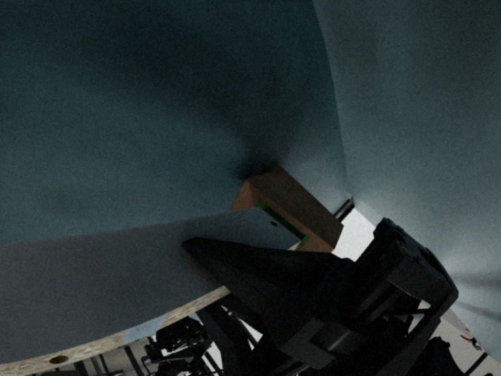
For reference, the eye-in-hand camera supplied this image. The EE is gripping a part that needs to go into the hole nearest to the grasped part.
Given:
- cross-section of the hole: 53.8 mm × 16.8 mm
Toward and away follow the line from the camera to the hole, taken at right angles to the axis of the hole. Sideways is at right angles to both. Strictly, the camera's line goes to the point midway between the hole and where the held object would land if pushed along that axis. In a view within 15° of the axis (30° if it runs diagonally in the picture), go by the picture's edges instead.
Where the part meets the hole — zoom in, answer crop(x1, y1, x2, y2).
crop(40, 76, 340, 376)
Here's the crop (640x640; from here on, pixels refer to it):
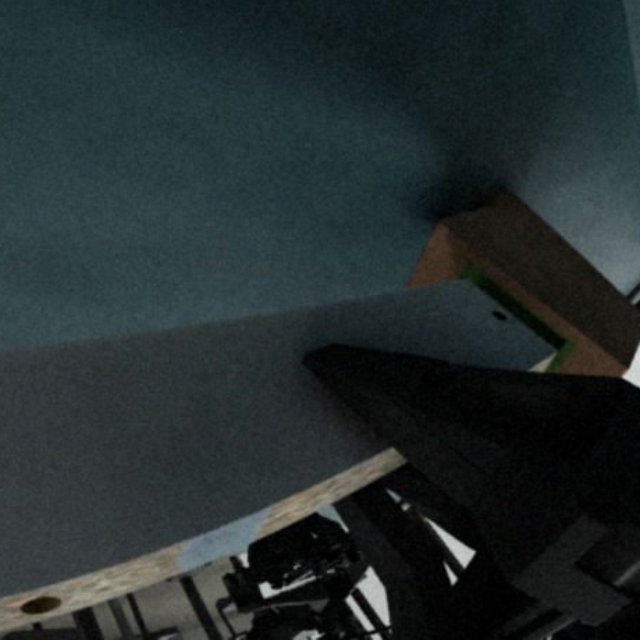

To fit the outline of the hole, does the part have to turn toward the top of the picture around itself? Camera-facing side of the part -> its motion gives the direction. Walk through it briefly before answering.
Across its leading end, its midline runs from (459, 292) to (548, 364)
Matched to the hole, that would run from (461, 288) to (546, 368)
So it's rolled about 4° toward the top of the picture
So: No

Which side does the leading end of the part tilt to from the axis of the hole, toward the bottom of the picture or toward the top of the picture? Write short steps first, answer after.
Leading end at (502, 327)
50 mm back along its center line: (432, 354)
If it were straight, that would be at (441, 375)
The difference has a component of 22.8 px toward the top of the picture
At about 2.86 px/mm, that's 22.8 / 2.86 = 8.0 mm
Its back end leans asin(8.0 / 50) = 9° that way, so its leading end points toward the bottom of the picture
So: Down

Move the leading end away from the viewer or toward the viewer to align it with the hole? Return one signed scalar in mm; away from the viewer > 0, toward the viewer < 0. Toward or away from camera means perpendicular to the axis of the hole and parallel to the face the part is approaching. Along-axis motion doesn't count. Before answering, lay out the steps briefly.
Leading end at (502, 327), hole at (511, 317)
Gap along the axis ≈ 13.2 mm
Pushed straight in, it lands at (514, 317)
Its miss has a component of 2.7 px toward the viewer
Scale that way ≈ 1.87 px/mm
Offset = 2.7 / 1.87 = 1.4 mm
So: +1.4

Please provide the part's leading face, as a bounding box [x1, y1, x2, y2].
[452, 278, 558, 378]

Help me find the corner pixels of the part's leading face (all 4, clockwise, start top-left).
(467, 278), (558, 350), (539, 378), (452, 305)

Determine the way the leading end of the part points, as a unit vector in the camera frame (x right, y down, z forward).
[0.58, -0.03, 0.82]

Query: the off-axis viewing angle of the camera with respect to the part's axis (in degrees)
31

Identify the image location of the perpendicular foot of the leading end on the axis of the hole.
(499, 327)
